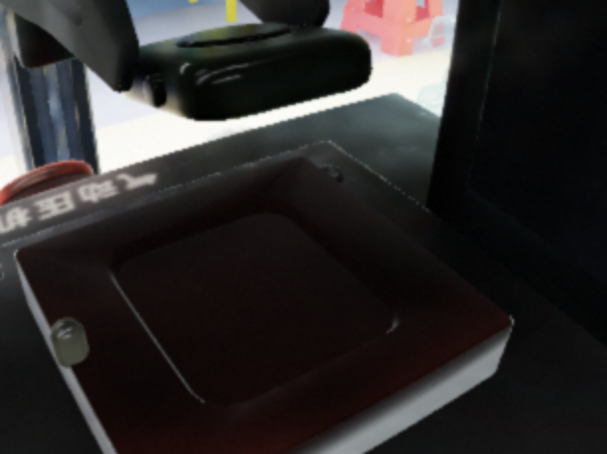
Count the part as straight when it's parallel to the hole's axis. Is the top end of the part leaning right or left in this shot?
Left.
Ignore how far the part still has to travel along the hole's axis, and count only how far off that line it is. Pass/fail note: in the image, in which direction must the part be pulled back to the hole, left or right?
Right
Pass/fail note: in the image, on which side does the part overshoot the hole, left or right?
Left
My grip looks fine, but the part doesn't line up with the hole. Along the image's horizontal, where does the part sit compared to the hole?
To the left of it.
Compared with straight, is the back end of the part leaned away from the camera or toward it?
Away from the camera
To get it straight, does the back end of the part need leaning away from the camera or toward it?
Toward the camera
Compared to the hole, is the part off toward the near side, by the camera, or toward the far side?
Toward the far side, 17 mm.
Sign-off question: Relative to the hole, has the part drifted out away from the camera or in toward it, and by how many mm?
Out away from the camera, 17 mm
